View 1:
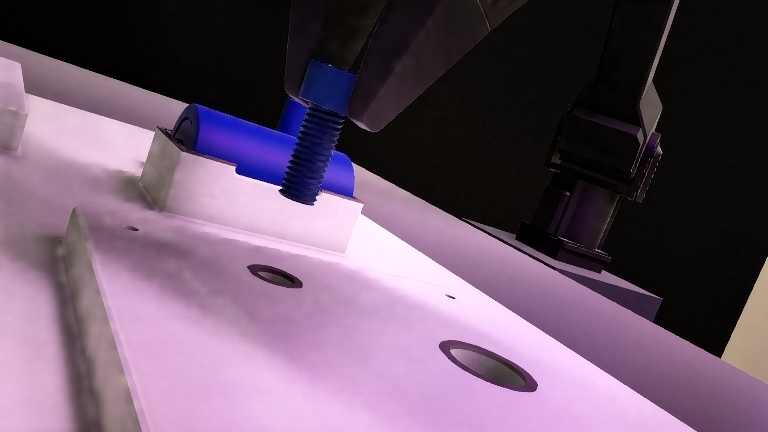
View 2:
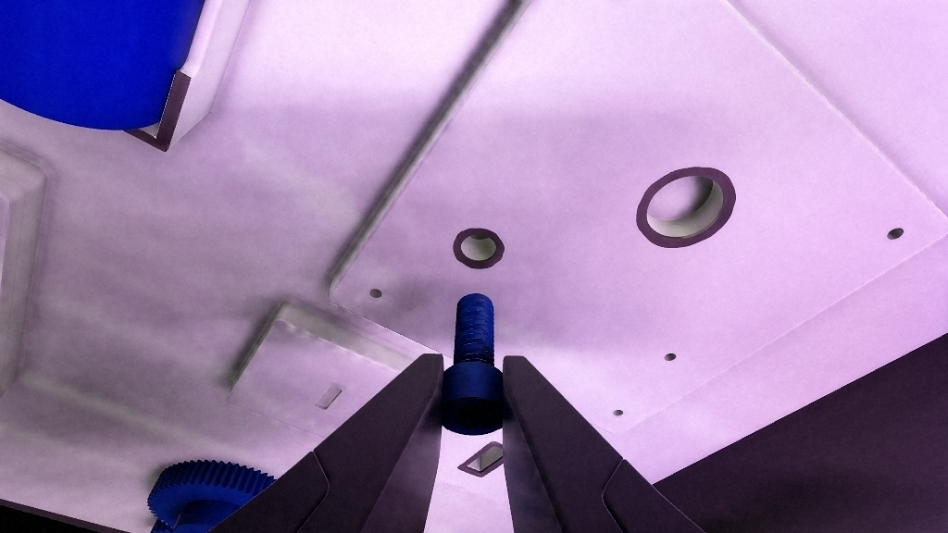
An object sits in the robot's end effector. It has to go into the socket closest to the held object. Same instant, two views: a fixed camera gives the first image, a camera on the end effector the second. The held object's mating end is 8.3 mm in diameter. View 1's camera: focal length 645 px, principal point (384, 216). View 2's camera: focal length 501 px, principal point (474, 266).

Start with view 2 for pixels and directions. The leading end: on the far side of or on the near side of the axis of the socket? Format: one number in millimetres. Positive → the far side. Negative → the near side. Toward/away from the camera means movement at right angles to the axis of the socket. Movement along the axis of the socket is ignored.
2.6
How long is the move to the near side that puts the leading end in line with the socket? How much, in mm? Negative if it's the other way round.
2.6
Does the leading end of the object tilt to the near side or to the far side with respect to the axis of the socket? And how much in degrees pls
near side, 2 deg
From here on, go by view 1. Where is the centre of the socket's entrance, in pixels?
(275, 276)
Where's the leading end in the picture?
(296, 198)
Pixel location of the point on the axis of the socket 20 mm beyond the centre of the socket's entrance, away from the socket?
(306, 190)
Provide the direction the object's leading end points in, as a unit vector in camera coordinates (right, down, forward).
[-0.35, 0.92, 0.16]
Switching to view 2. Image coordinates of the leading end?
(475, 306)
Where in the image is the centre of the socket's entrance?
(478, 248)
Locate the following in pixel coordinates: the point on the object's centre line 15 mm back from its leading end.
(473, 360)
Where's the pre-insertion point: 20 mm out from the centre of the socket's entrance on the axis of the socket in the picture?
(476, 304)
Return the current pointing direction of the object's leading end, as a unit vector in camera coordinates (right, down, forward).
[0.02, -0.66, 0.75]
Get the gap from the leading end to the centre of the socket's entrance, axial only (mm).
17.9 mm
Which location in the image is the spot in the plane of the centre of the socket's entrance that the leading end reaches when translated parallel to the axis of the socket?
(477, 257)
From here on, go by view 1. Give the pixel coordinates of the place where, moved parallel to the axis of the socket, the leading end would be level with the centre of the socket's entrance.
(268, 276)
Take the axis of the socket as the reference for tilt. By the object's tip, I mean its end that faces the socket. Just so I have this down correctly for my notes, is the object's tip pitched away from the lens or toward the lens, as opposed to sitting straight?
Away
